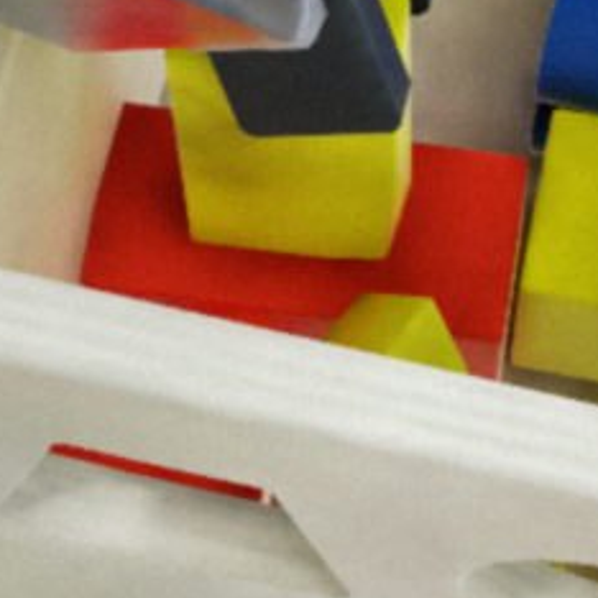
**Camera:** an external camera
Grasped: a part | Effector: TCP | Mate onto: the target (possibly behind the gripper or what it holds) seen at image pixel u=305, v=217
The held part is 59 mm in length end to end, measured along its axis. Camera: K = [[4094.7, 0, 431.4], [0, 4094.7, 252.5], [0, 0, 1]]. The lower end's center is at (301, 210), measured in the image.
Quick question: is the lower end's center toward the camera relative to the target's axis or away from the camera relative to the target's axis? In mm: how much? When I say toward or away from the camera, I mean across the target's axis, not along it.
Toward, 0.1 mm
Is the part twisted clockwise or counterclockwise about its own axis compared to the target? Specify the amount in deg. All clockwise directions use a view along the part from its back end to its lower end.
Counterclockwise, 1.0°
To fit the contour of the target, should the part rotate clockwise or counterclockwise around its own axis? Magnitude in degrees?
Clockwise, 1.0°
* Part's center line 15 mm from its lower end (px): (298, 167)
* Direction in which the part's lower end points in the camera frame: [-0.01, 0.38, 0.92]
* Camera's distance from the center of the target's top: 56.8 cm
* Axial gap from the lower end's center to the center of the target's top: 2.6 mm
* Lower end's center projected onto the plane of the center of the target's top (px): (301, 218)
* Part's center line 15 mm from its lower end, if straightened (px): (300, 165)
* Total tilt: 1.1°
